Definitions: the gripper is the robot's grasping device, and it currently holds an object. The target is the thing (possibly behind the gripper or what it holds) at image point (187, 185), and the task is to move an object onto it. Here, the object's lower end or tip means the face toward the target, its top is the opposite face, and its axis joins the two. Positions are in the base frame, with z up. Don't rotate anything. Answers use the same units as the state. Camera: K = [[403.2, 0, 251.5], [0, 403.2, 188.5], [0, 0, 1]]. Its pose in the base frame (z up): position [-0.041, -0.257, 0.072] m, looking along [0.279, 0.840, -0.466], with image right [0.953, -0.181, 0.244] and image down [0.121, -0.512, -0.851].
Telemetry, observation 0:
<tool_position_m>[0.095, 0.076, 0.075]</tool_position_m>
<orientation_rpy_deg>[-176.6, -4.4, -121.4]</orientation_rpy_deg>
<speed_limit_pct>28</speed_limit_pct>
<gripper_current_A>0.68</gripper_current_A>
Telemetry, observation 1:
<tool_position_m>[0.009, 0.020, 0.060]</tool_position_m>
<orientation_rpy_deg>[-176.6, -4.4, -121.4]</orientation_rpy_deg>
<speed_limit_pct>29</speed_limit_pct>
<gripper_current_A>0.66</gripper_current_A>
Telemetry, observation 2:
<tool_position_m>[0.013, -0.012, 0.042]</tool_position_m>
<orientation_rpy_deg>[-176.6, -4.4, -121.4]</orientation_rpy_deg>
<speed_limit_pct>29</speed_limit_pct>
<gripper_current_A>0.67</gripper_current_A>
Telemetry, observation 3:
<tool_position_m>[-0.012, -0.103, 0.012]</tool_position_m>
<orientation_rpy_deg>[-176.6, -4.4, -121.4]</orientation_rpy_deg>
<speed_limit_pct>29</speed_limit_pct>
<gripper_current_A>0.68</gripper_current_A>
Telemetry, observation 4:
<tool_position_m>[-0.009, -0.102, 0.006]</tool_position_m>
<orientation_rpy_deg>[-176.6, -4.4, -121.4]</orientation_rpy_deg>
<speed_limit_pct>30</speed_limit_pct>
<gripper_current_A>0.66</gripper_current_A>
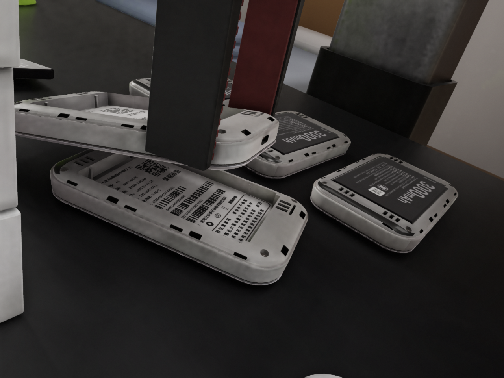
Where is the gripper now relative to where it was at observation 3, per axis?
[0.003, 0.001, -0.006]
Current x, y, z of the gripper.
[-0.009, -0.102, 0.006]
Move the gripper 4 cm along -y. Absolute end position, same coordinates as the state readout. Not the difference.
[-0.009, -0.142, 0.006]
